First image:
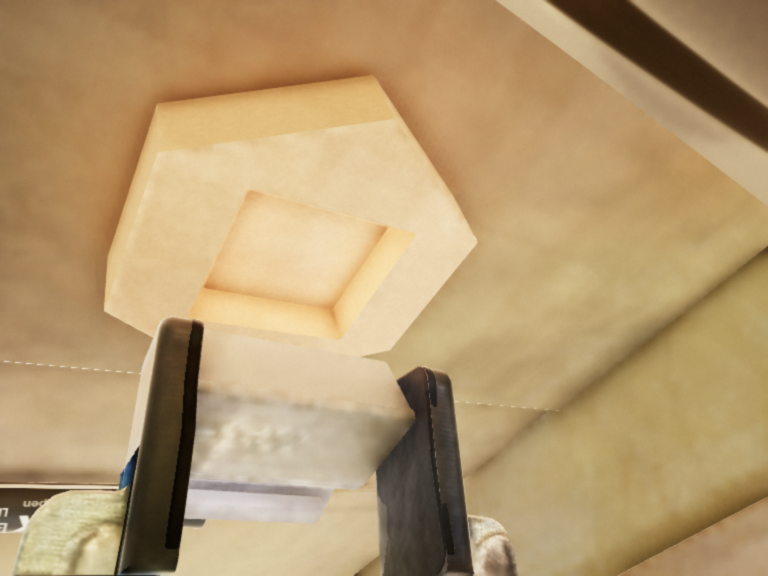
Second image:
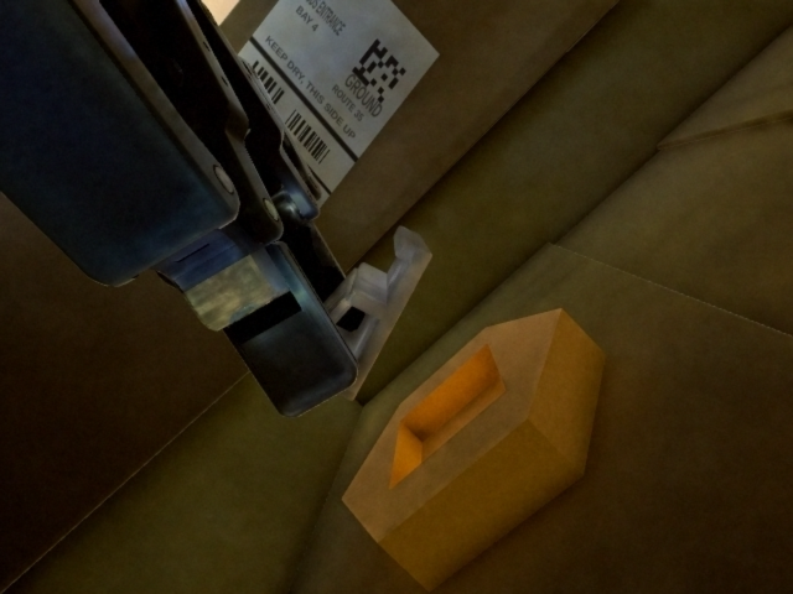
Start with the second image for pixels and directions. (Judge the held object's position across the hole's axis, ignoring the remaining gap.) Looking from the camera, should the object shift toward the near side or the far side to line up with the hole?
Far side
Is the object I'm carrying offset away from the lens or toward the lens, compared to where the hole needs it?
It's offset toward the lens.
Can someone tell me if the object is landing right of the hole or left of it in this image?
It's landing right of it.
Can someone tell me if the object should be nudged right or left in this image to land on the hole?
It should be nudged left.
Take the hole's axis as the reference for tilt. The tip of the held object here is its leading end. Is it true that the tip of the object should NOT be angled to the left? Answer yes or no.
no
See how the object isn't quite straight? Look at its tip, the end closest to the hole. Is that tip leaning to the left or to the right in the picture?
Right
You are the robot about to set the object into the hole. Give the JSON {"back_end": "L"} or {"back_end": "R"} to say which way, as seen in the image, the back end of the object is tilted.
{"back_end": "L"}
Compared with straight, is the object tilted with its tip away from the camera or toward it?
It's tilted with its tip away from the camera.
